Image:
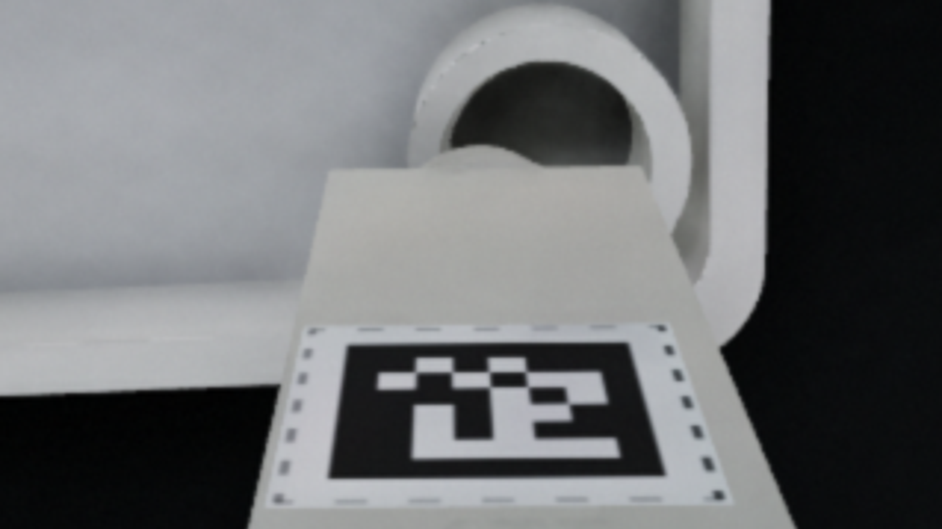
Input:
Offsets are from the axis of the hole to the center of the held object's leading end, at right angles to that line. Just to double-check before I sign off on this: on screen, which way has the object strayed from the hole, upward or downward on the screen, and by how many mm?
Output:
Downward, 6.6 mm

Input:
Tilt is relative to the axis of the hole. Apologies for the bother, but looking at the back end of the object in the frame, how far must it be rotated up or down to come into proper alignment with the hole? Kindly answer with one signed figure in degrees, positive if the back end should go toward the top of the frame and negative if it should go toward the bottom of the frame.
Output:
+5.7°

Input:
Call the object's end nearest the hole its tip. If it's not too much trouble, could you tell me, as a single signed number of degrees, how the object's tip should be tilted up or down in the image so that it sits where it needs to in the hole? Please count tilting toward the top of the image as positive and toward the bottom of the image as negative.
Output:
-5.7°

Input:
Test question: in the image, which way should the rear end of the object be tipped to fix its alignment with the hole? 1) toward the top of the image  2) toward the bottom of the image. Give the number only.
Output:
1

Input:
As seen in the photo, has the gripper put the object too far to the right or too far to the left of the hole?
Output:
It has put it too far to the left.

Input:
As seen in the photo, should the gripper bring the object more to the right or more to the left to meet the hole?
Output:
It should bring it more to the right.
